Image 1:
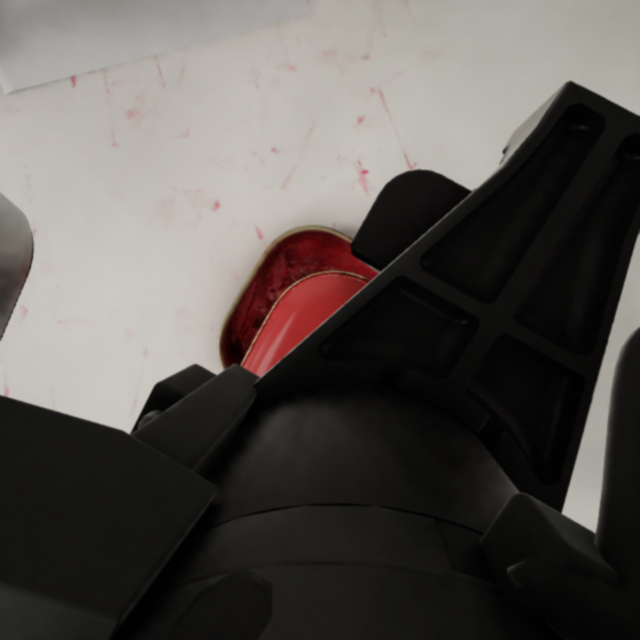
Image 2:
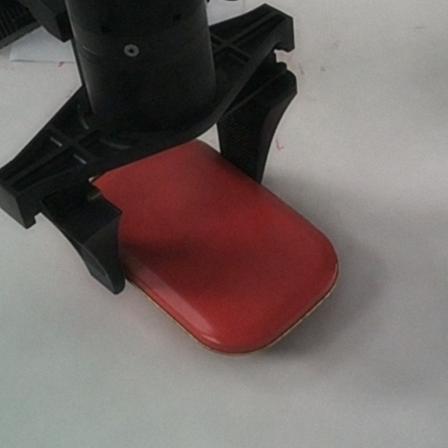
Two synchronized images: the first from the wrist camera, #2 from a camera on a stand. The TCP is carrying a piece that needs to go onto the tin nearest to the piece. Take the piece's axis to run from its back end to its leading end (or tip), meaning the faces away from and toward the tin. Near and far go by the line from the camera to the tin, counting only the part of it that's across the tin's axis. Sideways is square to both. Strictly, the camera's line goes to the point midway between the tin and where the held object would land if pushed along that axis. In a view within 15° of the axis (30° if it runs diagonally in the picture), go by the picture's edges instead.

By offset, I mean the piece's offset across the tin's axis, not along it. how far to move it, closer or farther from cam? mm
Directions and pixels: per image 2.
farther, 22.3 mm
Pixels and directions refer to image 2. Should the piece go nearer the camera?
No
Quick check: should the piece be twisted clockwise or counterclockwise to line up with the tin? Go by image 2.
clockwise
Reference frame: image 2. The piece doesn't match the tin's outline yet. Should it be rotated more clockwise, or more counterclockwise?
It should be rotated more clockwise.
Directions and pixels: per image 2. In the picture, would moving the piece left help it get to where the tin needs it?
Yes
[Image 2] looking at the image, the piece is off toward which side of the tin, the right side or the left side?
the right side
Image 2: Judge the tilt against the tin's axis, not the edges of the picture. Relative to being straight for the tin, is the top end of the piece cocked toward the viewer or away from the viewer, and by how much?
Toward the viewer, 5°
